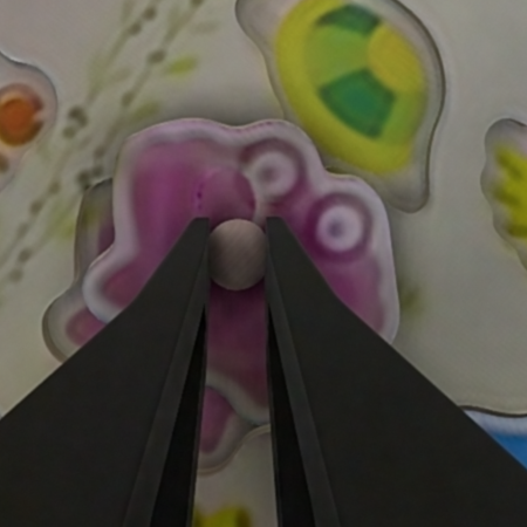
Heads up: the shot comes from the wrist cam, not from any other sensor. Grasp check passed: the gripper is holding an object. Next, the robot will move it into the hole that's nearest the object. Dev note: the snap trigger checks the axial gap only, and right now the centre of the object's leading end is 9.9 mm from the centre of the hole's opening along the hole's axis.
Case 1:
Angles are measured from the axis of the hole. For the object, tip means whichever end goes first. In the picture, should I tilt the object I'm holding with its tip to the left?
No
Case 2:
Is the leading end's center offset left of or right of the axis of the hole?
Right
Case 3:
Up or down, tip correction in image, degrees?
Down 9°
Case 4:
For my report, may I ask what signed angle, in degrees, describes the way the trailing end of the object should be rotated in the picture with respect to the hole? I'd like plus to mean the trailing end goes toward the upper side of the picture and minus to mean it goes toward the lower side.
+9°
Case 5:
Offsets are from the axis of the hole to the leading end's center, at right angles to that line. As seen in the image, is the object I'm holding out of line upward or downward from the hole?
upward
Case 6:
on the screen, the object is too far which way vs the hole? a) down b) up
b
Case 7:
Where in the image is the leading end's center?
(246, 251)
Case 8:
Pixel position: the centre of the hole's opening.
(195, 302)
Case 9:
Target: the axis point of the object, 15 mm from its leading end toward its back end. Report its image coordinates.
(249, 280)
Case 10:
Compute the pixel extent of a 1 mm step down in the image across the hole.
5.1
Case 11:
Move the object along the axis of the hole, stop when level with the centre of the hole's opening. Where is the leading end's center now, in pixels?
(249, 243)
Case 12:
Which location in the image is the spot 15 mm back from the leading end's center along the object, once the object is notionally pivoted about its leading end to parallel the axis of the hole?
(241, 266)
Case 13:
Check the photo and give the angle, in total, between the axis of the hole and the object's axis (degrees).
11°
